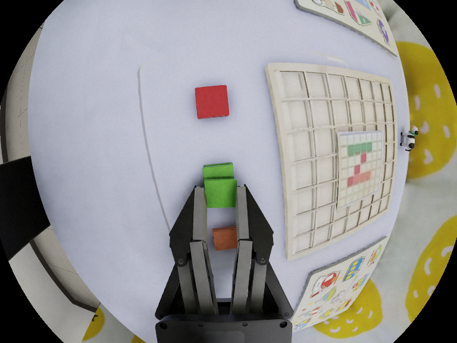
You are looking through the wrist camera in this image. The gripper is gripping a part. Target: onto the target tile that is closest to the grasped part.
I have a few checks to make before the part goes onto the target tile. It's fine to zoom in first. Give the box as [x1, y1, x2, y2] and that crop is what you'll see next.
[170, 140, 270, 240]
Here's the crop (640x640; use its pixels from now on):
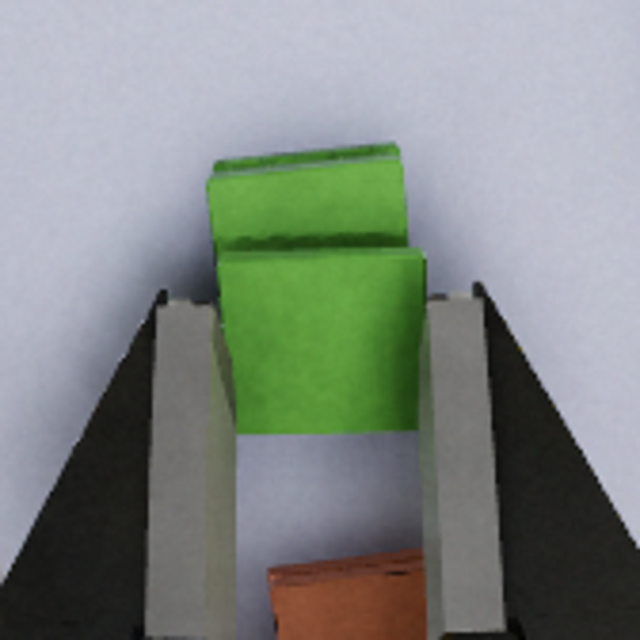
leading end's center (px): (324, 339)
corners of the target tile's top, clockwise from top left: (203, 179), (403, 158), (417, 344), (228, 365)
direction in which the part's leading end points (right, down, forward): [-0.03, -0.36, 0.93]
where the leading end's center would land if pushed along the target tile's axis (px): (322, 324)
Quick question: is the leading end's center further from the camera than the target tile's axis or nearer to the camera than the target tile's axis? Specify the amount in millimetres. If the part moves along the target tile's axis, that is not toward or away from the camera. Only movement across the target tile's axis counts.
further, 8.6 mm
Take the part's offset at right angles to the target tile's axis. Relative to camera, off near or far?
Far
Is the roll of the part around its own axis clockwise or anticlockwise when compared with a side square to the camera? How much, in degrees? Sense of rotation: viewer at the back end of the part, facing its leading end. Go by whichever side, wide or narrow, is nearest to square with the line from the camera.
anticlockwise, 3.3°
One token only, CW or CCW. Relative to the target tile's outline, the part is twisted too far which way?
CW
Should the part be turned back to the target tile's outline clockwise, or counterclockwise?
counterclockwise
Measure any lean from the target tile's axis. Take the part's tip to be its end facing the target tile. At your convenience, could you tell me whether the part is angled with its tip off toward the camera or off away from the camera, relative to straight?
Toward
